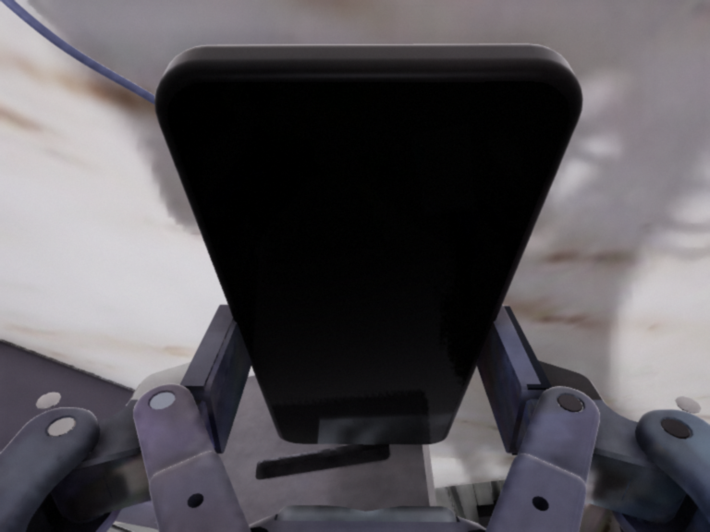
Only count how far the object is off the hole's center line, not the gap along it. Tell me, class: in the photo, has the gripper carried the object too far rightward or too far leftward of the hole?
It has carried it too far rightward.

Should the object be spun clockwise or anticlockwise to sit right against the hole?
anticlockwise

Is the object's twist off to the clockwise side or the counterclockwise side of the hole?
clockwise

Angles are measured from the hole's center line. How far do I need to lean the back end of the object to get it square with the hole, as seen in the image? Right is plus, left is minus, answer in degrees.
-20°

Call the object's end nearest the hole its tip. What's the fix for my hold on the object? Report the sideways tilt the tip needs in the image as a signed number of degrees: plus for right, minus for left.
20°

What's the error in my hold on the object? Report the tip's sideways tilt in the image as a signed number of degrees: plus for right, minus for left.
-20°
